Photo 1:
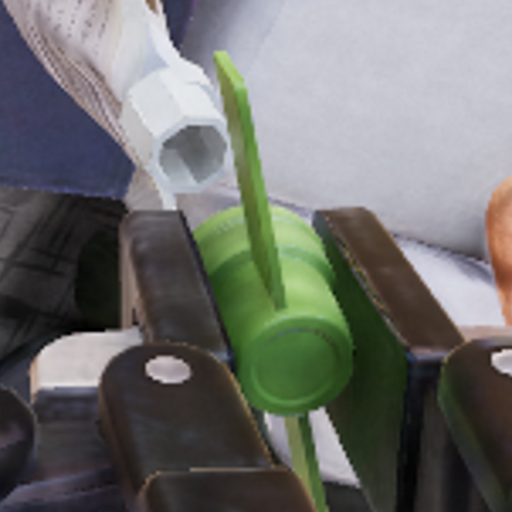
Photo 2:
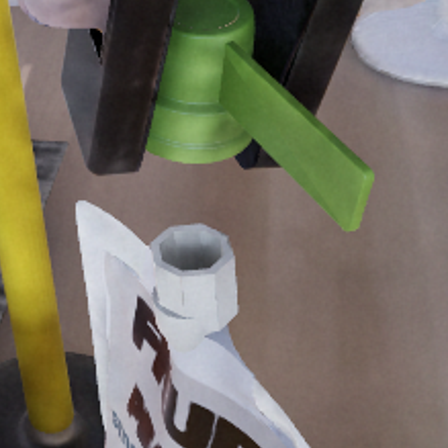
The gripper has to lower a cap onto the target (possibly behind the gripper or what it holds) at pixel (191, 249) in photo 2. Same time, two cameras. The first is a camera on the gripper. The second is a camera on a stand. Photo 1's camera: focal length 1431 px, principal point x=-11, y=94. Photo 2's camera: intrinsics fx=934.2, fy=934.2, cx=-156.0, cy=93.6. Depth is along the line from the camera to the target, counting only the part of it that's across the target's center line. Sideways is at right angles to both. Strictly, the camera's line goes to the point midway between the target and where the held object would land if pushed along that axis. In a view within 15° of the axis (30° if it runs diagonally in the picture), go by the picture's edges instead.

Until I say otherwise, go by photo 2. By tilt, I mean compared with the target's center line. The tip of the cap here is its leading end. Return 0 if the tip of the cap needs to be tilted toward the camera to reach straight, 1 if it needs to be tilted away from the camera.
0

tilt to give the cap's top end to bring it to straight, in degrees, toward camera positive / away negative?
-6°

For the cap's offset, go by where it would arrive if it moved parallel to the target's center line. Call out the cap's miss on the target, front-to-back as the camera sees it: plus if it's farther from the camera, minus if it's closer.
+1 mm

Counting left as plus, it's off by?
-1 mm

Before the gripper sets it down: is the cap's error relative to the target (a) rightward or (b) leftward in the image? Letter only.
a

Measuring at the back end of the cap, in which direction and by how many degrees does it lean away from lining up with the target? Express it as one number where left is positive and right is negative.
-8°

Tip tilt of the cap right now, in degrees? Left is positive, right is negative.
+8°
